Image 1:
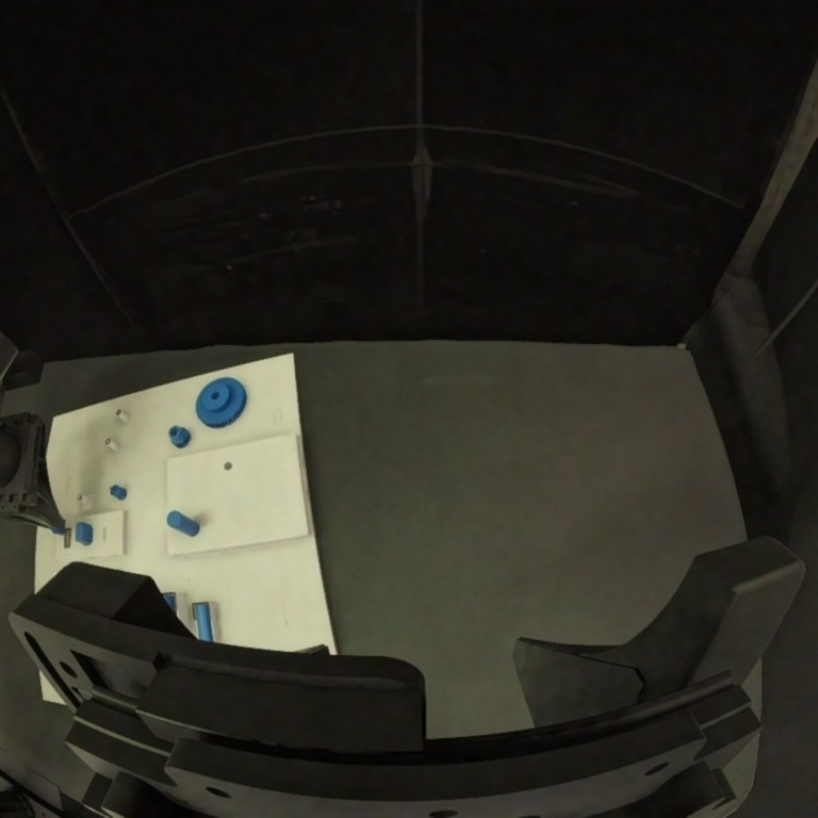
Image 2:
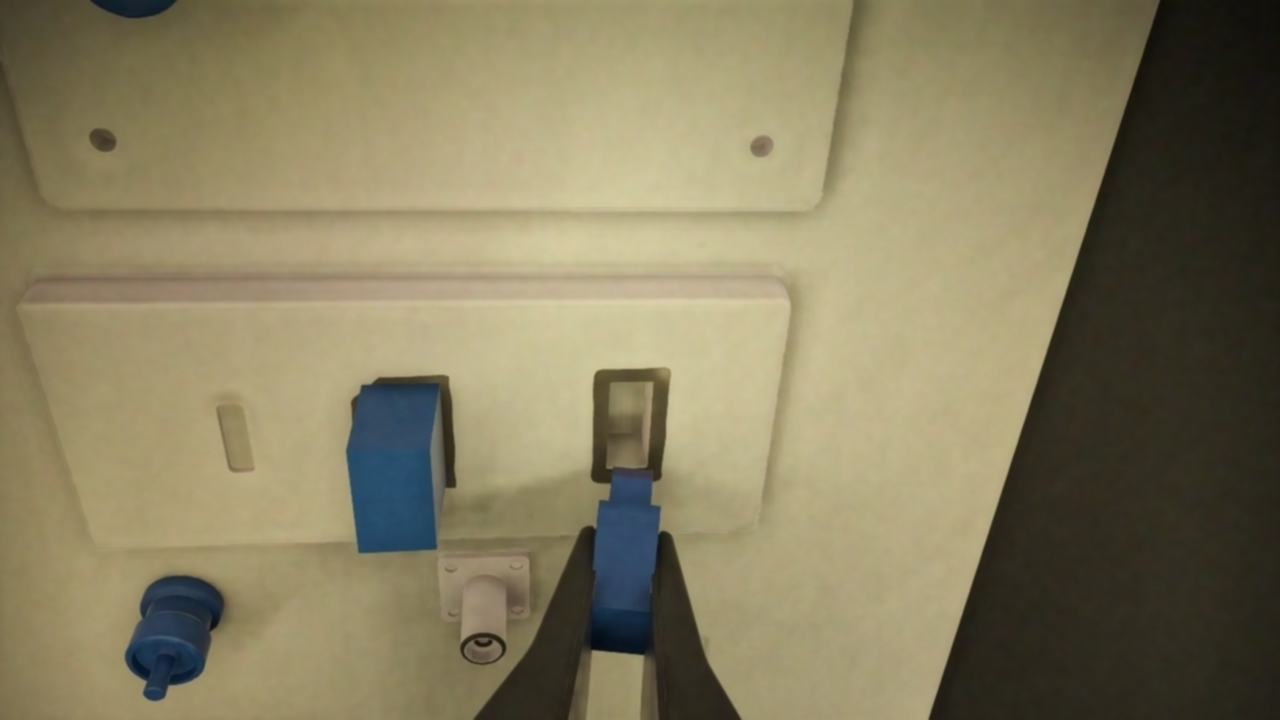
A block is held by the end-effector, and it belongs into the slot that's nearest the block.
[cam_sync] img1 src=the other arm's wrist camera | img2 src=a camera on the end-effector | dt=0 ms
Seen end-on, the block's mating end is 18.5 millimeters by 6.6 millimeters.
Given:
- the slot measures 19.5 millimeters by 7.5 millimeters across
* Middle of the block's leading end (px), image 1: (62, 527)
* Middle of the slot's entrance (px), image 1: (67, 538)
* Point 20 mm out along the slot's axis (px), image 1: (56, 533)
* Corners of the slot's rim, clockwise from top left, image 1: (66, 530), (69, 529), (69, 545), (65, 546)
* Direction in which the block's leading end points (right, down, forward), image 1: [-0.13, 0.53, 0.84]
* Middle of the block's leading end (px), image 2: (629, 509)
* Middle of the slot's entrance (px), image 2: (629, 428)
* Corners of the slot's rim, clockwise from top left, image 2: (609, 381), (655, 381), (648, 471), (605, 472)
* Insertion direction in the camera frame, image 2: [-0.10, -0.57, 0.82]
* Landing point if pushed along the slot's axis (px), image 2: (624, 472)
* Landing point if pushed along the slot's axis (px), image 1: (68, 529)

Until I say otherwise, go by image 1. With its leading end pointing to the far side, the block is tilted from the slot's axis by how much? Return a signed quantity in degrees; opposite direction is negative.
8

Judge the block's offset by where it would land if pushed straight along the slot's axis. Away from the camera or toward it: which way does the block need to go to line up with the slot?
toward

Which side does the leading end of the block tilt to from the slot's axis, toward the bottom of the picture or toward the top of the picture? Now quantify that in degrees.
4° down

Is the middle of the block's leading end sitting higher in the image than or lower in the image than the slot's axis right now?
Higher

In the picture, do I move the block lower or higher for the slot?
Move it lower in the picture.
